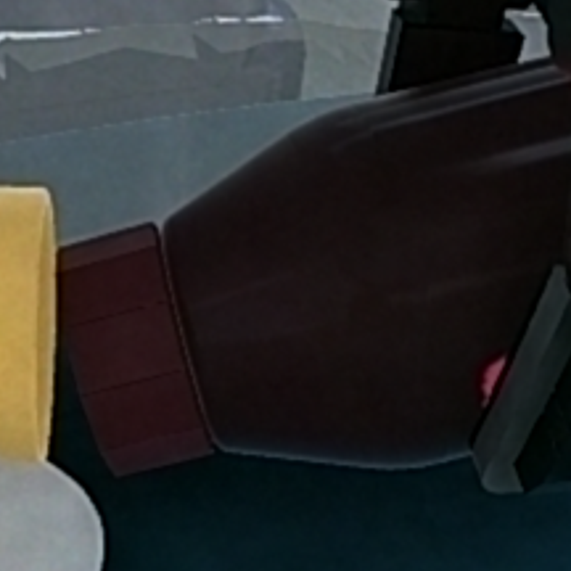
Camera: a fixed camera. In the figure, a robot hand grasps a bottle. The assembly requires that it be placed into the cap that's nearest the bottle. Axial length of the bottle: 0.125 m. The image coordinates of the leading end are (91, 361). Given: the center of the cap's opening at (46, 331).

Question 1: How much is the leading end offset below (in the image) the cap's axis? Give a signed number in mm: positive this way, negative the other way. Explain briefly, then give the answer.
Leading end at (91, 361), cap at (46, 331)
Gap along the axis ≈ 6.7 mm
Pushed straight in, it lands at (48, 360)
Its miss has a component of 29.2 px toward the bottom of the picture
Scale that way ≈ 6.52 px/mm
Offset = 29.2 / 6.52 = 4.5 mm
=> 4.5

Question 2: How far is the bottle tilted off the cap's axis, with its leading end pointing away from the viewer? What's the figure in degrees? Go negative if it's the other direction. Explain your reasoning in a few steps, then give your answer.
If it were straight, the bottle would be seen about 89° from end-on
It's seen about 81° from end-on
Its back end leans 89 - 81 = 8° toward the viewer, so its leading end points away from the viewer
=> 8

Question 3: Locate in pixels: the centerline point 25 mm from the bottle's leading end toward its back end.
(246, 321)

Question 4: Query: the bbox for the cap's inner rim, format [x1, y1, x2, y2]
[36, 202, 54, 460]

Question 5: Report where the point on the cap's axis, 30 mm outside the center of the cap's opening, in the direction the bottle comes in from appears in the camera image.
(245, 336)

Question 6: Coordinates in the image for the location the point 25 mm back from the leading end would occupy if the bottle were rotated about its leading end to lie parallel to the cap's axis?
(250, 366)
